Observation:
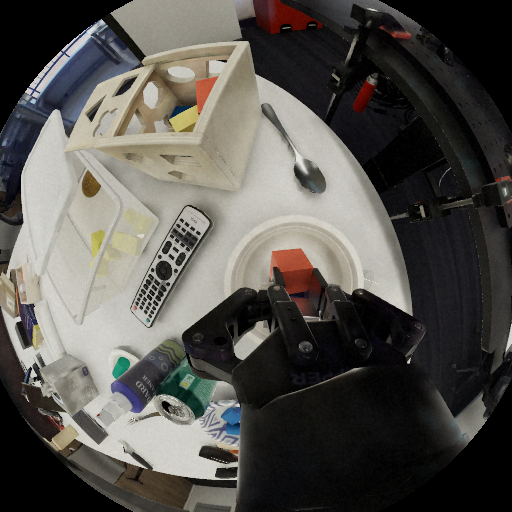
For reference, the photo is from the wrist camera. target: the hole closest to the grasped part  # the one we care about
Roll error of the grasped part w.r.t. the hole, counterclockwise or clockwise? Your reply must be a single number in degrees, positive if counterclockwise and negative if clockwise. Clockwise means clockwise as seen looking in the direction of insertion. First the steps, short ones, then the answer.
Across its leading end, its midline runs from (273, 284) to (301, 280)
Matched to the hole, that would run from (272, 281) to (302, 284)
So it's rolled about 20° counterclockwise
Answer: 20
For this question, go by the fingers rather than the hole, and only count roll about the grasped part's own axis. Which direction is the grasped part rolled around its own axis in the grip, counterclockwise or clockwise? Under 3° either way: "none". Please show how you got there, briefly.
Across its leading end, its midline runs from (273, 284) to (301, 280)
Square in the fingers, that would run from (272, 282) to (302, 283)
So it's rolled about 13° counterclockwise
Answer: Counterclockwise
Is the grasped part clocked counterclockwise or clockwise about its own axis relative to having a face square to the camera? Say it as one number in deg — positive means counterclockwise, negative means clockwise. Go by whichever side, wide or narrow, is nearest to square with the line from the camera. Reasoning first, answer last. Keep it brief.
Across its leading end, its midline runs from (273, 284) to (301, 280)
Square to the camera, that would run from (272, 280) to (302, 285)
So it's rolled about 26° counterclockwise
Answer: 26
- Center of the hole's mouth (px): (291, 285)
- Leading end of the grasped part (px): (287, 282)
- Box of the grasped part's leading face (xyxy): [269, 271, 307, 296]
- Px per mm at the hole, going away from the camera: 0.7
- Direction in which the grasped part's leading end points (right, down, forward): [-0.02, 0.81, 0.59]
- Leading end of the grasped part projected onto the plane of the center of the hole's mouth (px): (287, 286)
